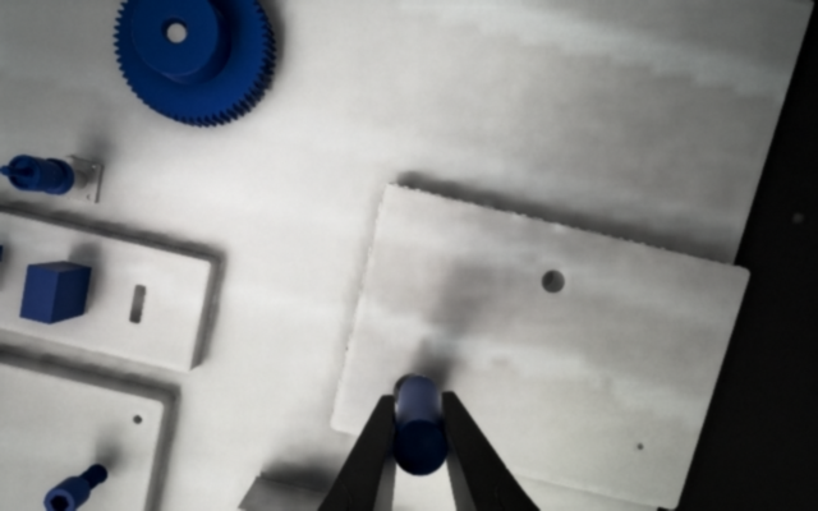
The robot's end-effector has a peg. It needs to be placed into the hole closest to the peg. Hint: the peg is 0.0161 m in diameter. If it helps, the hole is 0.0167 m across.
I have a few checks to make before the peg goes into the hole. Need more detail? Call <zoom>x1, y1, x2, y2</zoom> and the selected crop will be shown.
<zoom>330, 350, 490, 510</zoom>
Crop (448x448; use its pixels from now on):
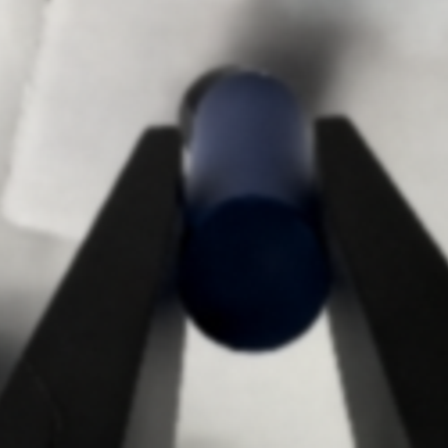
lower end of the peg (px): (249, 126)
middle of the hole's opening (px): (235, 120)
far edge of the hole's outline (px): (235, 176)
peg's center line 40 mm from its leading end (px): (252, 239)
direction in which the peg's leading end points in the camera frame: [0.02, 0.03, 1.00]
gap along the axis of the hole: 2.5 mm
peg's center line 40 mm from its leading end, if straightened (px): (251, 280)
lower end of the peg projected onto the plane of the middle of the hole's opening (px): (249, 119)
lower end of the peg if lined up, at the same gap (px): (235, 128)
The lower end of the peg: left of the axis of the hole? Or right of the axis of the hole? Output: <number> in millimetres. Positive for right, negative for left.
2.0
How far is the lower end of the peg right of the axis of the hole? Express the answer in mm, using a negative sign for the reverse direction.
2.0
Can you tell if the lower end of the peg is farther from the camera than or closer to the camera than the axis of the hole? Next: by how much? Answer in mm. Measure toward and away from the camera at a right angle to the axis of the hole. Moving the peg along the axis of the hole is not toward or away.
closer, 0.2 mm
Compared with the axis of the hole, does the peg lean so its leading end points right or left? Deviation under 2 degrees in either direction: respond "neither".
neither
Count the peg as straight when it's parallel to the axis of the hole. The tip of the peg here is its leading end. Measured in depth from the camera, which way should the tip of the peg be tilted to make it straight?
Toward the camera
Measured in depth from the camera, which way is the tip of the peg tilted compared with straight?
Away from the camera
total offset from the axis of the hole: 2.1 mm
